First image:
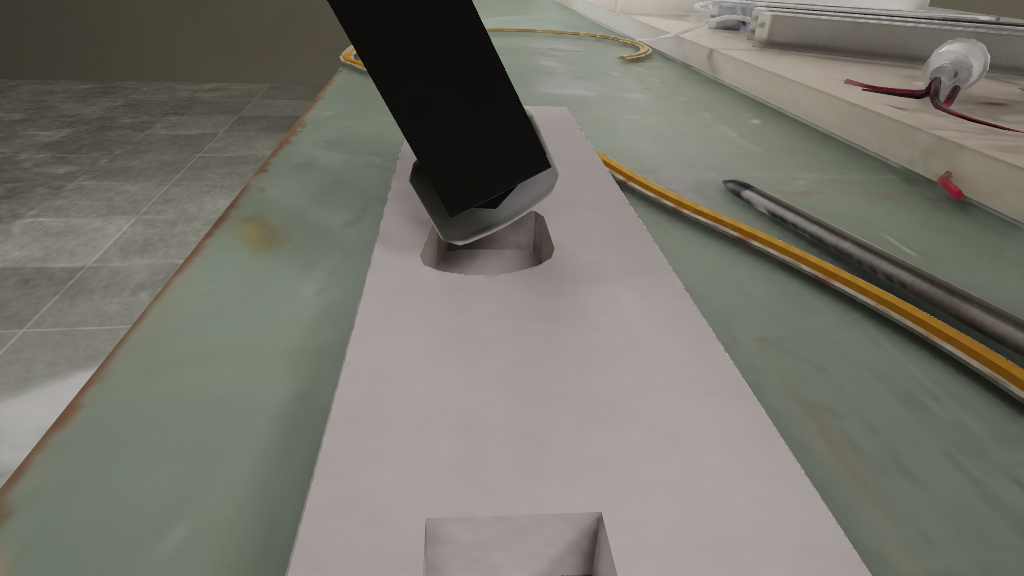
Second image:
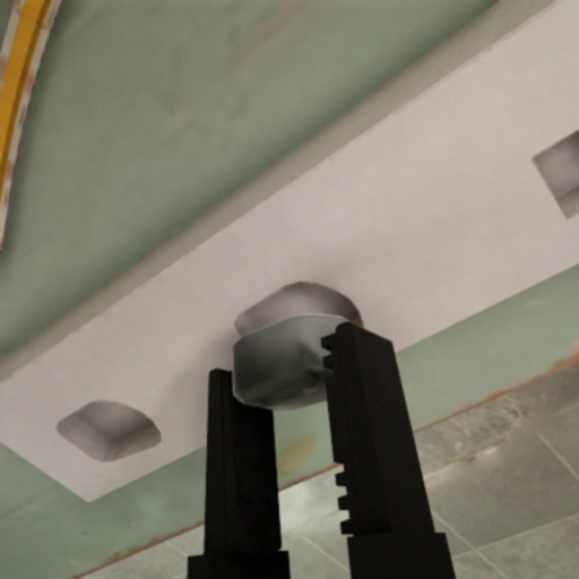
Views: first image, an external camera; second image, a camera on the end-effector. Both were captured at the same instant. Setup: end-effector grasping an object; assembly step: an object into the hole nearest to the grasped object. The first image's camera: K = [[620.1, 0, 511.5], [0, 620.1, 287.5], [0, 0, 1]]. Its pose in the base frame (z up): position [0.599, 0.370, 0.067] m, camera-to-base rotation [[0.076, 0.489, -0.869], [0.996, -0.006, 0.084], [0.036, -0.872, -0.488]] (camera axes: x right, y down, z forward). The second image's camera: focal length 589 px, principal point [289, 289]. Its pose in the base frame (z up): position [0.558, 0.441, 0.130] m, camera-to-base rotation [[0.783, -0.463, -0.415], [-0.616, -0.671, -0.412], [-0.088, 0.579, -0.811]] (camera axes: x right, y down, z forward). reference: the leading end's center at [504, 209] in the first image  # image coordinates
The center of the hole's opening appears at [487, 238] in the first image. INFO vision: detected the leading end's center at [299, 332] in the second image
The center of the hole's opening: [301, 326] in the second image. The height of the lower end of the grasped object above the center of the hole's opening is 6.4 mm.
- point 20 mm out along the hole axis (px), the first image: [489, 126]
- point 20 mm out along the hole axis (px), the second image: [294, 386]
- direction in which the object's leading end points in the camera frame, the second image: [-0.08, -0.90, 0.43]
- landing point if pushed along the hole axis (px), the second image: [301, 314]
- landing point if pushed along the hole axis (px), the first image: [503, 243]
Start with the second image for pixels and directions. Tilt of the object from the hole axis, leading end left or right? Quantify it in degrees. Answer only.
left, 11 deg
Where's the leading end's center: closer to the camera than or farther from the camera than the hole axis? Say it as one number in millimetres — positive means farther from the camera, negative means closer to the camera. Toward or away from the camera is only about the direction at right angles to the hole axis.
-3.6
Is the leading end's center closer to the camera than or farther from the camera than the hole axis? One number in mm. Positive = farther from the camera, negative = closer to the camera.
-3.6
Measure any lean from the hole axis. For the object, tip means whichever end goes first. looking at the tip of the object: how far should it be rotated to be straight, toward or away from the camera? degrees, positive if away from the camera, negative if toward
+28°
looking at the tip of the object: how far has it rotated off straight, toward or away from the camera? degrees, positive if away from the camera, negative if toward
-28°
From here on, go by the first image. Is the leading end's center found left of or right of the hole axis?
right
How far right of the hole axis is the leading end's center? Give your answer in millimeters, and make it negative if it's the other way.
+2.9
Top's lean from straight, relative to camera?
9° away from the camera.
